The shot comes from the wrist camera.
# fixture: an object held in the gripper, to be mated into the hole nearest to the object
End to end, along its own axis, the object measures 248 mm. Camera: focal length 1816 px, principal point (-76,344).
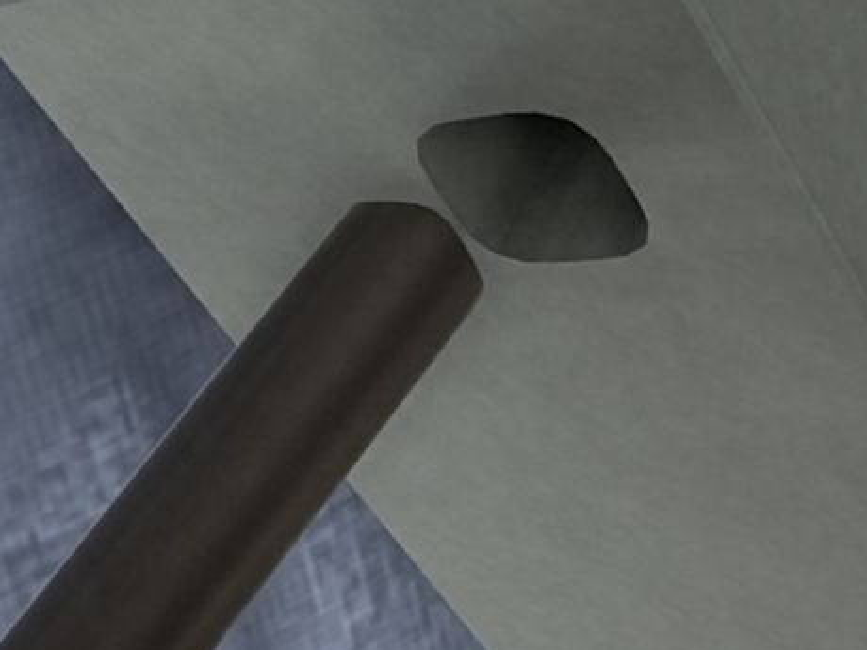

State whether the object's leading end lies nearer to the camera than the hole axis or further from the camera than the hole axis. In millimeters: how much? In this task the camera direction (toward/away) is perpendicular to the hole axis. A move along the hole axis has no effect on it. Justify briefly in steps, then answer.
Leading end at (422,240), hole at (530,190)
Gap along the axis ≈ 5.4 mm
Pushed straight in, it lands at (467,156)
Its miss has a component of 5.0 px nearer to the camera
Scale that way ≈ 13.23 px/mm
Offset = 5.0 / 13.23 = 0.4 mm
Answer: Nearer, 0.4 mm

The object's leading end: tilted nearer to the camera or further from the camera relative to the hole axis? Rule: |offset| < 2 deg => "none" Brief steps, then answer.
If it were straight, the object would be seen about 55° from end-on
It's seen about 59° from end-on
Its rear end leans 59 - 55 = 4° further from the camera, so its leading end points nearer to the camera
Answer: Nearer

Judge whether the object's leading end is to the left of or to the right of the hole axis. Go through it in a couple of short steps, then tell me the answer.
Leading end at (422,240), hole at (530,190)
Gap along the axis ≈ 5.4 mm
Pushed straight in, it lands at (467,156)
Its miss has a component of 71.4 px to the left
Scale that way ≈ 21.74 px/mm
Offset = 71.4 / 21.74 = 3.3 mm
Answer: Left

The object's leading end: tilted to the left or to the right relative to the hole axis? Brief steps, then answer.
Leading end at (422,240)
20 mm back along its center line: (169,564)
If it were straight, that would be at (234,593)
The difference has a component of 71.9 px to the left
At about 24.14 px/mm, that's 71.9 / 24.14 = 3.0 mm
Its rear end leans asin(3.0 / 20) = 9° that way, so its leading end points to the right
Answer: Right
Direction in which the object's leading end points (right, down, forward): [0.63, -0.71, 0.32]
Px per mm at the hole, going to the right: 21.9
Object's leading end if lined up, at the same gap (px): (486,276)
